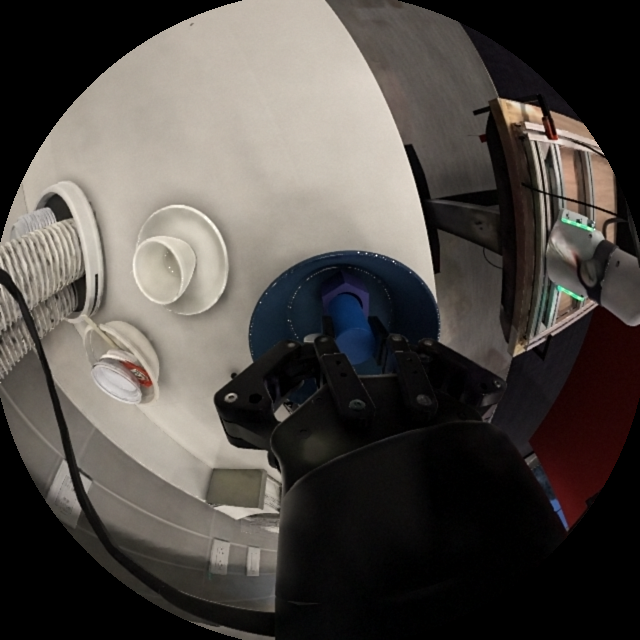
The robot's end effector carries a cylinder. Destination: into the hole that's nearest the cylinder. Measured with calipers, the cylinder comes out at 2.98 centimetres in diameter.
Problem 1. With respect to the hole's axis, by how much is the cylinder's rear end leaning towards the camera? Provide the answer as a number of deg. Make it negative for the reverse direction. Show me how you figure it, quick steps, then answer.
Leading end at (343, 309)
50 mm back along its center line: (352, 339)
If it were straight, that would be at (351, 342)
The difference has a component of 2.3 px nearer to the camera
At about 1.14 px/mm, that's 2.3 / 1.14 = 2.0 mm
Its rear end leans asin(2.0 / 50) = 2° that way, so its leading end points further from the camera
=> 2
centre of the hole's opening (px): (346, 307)
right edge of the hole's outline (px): (362, 303)
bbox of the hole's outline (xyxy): [329, 292, 362, 322]
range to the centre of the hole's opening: 20.5 cm
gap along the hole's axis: 2.4 mm
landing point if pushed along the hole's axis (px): (343, 308)
